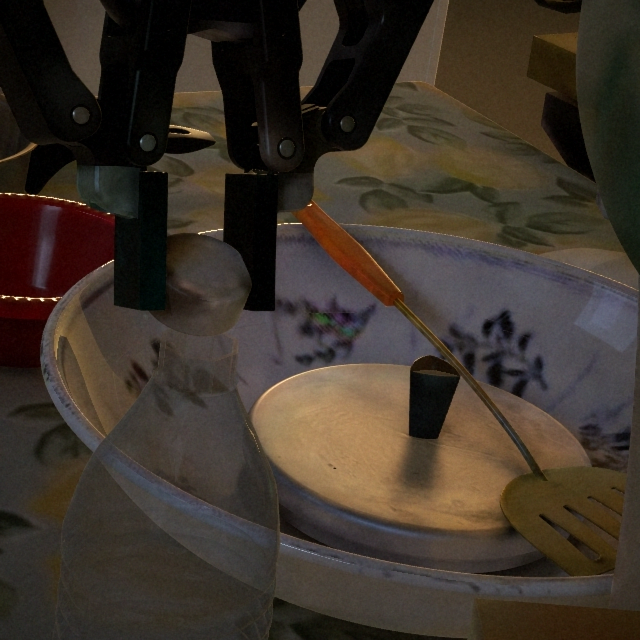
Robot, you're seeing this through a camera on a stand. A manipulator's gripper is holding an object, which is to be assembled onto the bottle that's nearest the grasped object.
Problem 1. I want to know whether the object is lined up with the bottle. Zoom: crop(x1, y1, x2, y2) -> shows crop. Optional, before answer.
crop(70, 180, 280, 390)
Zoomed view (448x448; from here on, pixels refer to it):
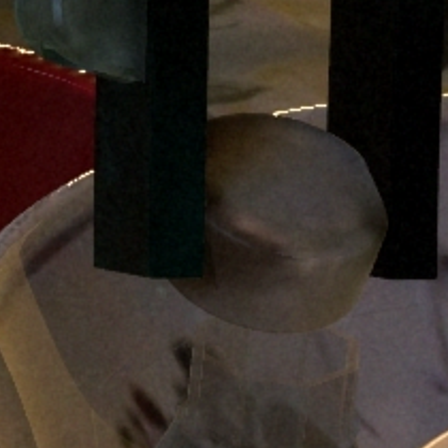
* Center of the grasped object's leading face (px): x=255, y=261
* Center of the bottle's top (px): x=276, y=346
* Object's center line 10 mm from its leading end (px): x=275, y=204
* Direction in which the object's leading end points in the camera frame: [-0.30, 0.72, 0.63]
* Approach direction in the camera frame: [-0.13, 0.90, 0.41]
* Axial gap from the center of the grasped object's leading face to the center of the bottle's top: 14 mm
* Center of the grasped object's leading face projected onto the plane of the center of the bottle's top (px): x=243, y=358
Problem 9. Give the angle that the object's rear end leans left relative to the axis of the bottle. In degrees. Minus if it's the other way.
-10
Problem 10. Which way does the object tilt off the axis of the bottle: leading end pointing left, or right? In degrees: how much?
Left, 10°
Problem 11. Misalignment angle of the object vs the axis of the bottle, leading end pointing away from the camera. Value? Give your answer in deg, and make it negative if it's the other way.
+16
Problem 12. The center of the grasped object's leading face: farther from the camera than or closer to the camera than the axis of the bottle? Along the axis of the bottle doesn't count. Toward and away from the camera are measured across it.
Closer
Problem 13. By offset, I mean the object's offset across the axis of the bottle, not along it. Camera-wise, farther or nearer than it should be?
Nearer
